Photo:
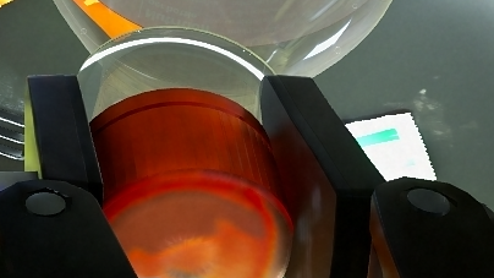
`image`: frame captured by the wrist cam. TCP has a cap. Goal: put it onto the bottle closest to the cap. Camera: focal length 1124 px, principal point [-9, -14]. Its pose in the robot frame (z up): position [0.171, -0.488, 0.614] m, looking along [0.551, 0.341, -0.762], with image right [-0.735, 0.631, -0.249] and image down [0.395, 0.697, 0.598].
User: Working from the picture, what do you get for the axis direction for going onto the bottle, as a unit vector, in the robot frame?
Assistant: [0.00, 0.00, -1.00]
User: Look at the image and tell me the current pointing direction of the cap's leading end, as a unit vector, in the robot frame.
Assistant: [0.25, -0.08, -0.96]
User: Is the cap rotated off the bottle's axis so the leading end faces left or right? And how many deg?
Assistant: left, 14°
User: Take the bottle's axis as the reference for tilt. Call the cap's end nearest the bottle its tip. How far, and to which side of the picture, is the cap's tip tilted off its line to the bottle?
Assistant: 14° to the left
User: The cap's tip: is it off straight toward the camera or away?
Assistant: Away, by 7°.
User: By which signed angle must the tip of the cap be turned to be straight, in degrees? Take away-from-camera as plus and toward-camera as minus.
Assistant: -7°
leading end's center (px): [169, 170]
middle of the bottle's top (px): [179, 118]
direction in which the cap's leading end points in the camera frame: [0.01, -0.53, 0.85]
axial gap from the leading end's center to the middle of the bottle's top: 0.0104 m
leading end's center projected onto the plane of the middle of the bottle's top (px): [178, 120]
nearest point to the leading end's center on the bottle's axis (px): [170, 168]
